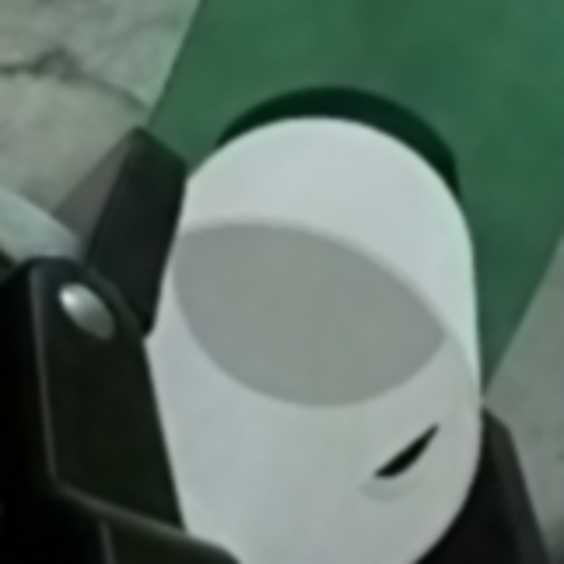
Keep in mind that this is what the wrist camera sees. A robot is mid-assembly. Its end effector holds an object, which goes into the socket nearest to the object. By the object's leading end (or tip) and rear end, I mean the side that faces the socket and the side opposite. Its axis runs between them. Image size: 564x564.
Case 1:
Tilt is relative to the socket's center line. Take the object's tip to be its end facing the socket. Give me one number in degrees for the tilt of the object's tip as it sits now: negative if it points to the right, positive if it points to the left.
-5°

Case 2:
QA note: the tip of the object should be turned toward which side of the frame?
Left

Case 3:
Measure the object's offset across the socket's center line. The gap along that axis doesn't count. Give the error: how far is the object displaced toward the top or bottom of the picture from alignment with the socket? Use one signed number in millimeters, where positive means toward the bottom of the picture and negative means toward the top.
+1.8 mm

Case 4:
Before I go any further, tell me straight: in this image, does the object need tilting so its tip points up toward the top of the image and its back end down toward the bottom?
No

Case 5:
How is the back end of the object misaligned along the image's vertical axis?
Tilted down

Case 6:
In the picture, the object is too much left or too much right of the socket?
Too much left
